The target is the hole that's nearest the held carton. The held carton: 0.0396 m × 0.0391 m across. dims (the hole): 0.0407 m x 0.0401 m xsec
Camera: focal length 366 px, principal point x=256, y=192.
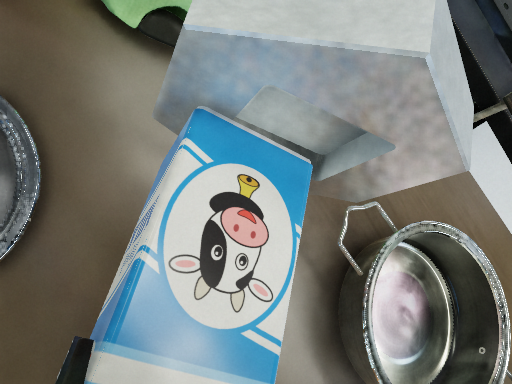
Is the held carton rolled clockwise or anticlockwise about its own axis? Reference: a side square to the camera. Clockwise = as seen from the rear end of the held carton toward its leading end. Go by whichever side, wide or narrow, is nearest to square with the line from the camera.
Clockwise

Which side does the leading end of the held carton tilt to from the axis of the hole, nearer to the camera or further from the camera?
Further

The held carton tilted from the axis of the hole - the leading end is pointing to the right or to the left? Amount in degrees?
Left, 0.4°

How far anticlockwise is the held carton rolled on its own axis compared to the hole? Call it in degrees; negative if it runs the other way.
-1.4

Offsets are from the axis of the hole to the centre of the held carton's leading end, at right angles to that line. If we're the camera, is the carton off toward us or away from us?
away from us

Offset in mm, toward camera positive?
-14.4 mm

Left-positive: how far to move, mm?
-18.1 mm

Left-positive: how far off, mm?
18.1 mm

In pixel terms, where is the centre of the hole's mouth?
x=297, y=142

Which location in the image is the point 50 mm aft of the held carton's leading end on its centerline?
x=188, y=310

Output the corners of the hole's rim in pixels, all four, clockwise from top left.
x=266, y=81, x=399, y=147, x=317, y=182, x=215, y=139

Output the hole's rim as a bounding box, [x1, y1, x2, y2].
[215, 81, 399, 182]

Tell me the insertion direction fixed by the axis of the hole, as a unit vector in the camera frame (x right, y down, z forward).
[0.24, -0.92, 0.32]

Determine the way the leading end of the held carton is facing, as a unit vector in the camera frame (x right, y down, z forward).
[0.22, -0.85, 0.48]

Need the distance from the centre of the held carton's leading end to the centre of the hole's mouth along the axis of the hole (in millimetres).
4.3 mm

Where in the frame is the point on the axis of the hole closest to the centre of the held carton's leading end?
x=294, y=155

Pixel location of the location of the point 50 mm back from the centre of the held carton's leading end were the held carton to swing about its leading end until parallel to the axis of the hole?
x=188, y=312

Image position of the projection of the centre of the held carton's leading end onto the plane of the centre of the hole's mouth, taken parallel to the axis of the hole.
x=237, y=147
